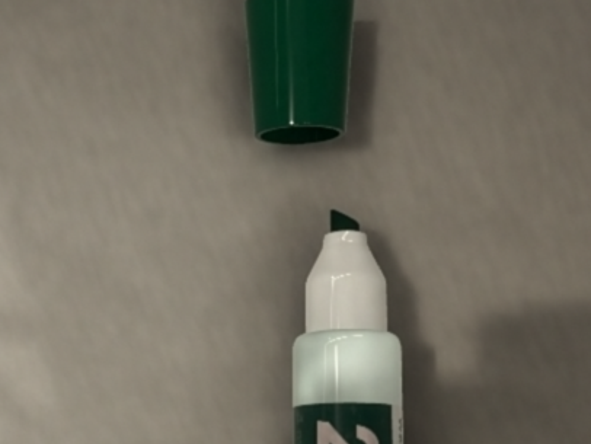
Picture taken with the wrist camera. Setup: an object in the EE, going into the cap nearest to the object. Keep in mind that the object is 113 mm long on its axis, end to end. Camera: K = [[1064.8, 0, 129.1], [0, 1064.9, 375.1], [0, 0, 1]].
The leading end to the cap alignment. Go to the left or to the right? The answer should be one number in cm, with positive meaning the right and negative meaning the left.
-0.64

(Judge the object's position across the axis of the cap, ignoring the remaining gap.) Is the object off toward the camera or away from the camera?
toward the camera

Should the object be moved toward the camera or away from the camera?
away from the camera

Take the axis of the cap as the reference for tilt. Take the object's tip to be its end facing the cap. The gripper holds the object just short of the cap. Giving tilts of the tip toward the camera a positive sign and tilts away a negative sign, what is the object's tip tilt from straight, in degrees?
-8°

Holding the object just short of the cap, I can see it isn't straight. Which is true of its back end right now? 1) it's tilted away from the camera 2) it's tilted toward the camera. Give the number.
2

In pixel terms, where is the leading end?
(338, 208)

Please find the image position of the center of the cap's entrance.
(299, 135)

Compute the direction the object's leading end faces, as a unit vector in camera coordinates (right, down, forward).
[0.01, -0.99, 0.13]

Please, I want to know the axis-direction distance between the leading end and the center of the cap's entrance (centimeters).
1.32

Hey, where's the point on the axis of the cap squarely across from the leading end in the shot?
(300, 212)

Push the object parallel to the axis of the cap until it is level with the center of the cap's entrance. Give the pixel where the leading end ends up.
(338, 129)
